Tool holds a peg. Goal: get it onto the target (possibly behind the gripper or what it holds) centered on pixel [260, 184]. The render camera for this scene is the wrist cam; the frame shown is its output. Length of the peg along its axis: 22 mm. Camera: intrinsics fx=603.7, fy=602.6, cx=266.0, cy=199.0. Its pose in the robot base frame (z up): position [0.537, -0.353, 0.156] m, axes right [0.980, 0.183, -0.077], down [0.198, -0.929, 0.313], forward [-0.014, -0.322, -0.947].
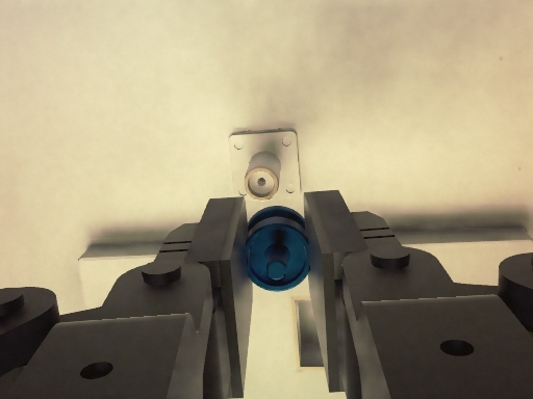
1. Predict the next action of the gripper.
Tilt the peg's back end 2.1 degrees left and 6.8 degrees away from the camera, pivoting on its leading end. Move the peg 6 mm left and 6 mm towards the camera. Then guide it straight on.

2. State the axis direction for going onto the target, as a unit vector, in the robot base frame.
[0.00, 0.00, -1.00]

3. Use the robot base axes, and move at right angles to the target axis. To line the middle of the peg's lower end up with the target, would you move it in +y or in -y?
+y

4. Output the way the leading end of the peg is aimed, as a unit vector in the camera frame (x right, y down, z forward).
[0.02, -0.21, 0.98]

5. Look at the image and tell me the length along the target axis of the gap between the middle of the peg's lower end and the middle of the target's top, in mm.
13 mm

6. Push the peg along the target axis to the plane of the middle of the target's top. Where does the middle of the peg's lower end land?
[280, 215]

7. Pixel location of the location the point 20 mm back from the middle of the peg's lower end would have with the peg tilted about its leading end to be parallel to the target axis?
[271, 277]
